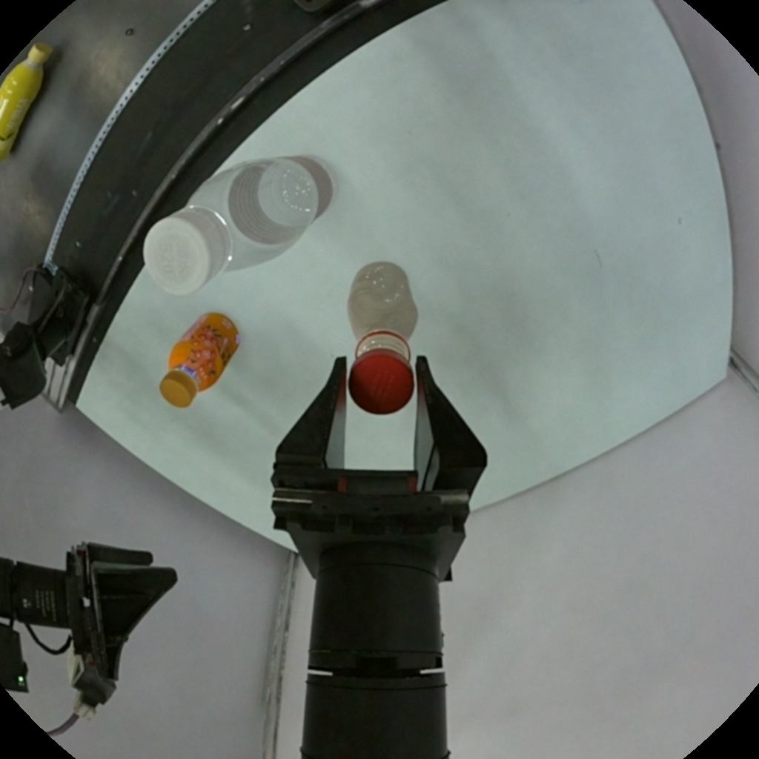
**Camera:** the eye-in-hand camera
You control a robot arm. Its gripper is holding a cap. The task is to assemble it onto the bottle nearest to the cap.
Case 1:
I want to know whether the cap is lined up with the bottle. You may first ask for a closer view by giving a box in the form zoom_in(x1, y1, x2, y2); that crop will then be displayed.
zoom_in(270, 300, 430, 460)
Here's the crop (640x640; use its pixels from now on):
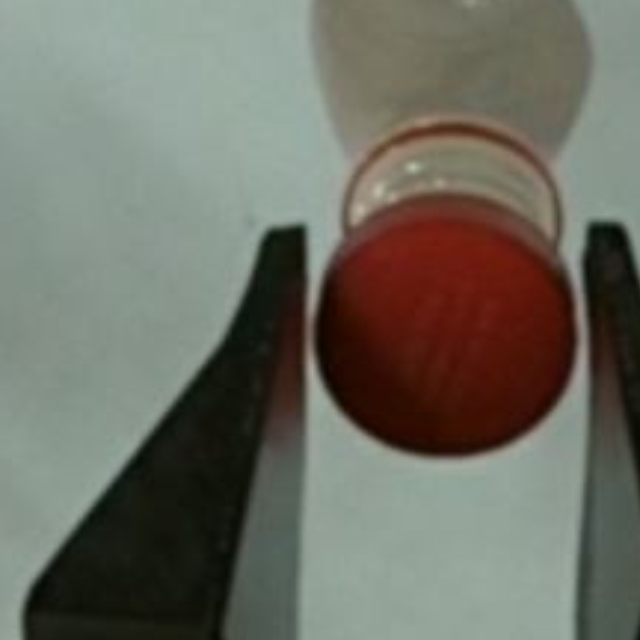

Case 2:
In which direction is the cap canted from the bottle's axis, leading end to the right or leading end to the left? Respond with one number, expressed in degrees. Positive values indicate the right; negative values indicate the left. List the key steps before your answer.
Leading end at (446, 313)
10 mm back along its center line: (444, 343)
If it were straight, that would be at (445, 356)
The difference has a component of 0.7 px to the left
At about 6.82 px/mm, that's 0.7 / 6.82 = 0.1 mm
Its tail end leans asin(0.1 / 10) = 1° that way, so its leading end points to the right
Answer: 1

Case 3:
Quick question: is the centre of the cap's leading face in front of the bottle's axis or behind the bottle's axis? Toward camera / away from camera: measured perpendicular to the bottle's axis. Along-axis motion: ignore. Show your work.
Leading end at (446, 313), bottle at (451, 263)
Gap along the axis ≈ 26.4 mm
Pushed straight on, it lands at (448, 215)
Its miss has a component of 47.9 px toward the viewer
Scale that way ≈ 4.75 px/mm
Offset = 47.9 / 4.75 = 10.1 mm
Answer: In front

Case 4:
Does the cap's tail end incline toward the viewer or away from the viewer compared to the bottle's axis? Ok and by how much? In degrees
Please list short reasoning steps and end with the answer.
If it were straight, the cap would be seen about 39° from end-on
It's seen about 25° from end-on
Its tail end leans 39 - 25 = 14° toward the viewer, so its leading end points away from the viewer
Answer: Toward, 14 deg

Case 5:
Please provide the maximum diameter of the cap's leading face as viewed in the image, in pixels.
261 px

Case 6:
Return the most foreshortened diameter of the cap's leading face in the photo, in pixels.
235 px

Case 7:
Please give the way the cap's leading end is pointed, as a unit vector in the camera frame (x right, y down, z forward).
[0.03, -0.43, 0.90]

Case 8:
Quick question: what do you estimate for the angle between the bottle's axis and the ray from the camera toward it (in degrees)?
37 deg
